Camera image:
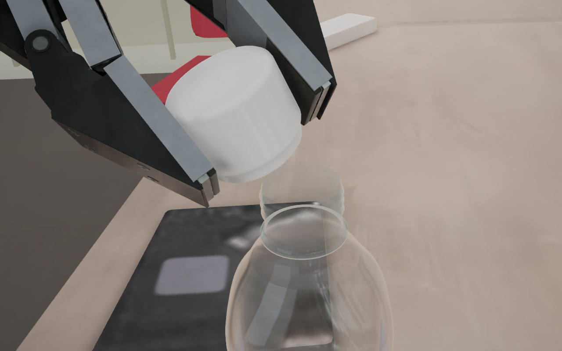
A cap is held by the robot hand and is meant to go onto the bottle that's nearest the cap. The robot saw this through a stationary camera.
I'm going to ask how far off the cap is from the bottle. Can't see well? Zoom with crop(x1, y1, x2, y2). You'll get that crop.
crop(140, 20, 400, 280)
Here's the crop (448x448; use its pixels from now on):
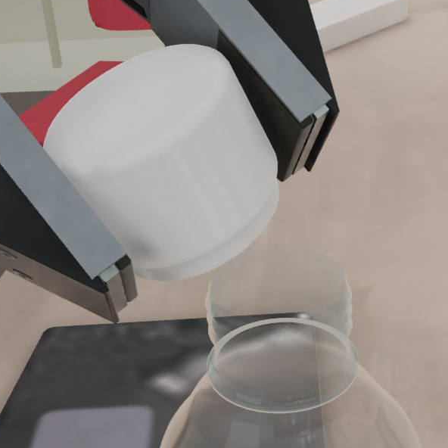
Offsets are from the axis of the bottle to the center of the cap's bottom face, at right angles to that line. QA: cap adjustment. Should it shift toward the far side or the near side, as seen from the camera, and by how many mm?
Far side, 5.5 mm
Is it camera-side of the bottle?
Yes.
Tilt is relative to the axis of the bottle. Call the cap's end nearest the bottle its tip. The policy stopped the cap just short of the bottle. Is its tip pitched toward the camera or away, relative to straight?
Its tip is pitched away from the camera.
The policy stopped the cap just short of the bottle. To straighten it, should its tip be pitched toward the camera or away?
Its tip should be pitched toward the camera.
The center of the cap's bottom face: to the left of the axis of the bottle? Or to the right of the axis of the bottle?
Left
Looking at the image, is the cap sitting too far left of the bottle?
Yes
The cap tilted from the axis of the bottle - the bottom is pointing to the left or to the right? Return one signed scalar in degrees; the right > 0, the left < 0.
20
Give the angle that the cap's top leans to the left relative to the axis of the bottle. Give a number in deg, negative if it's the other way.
20
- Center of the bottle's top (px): (278, 290)
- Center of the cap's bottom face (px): (199, 219)
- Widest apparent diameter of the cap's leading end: 174 px
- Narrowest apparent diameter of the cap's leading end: 96 px
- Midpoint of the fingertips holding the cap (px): (211, 212)
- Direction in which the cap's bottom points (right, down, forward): [0.39, 0.69, 0.61]
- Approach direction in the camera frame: [0.07, 0.87, 0.49]
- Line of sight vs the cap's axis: 56°
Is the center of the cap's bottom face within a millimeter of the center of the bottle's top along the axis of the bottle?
No
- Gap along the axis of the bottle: 18.3 mm
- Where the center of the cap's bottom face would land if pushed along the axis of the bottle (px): (208, 311)
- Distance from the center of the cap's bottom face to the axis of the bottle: 13.9 mm
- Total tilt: 22°
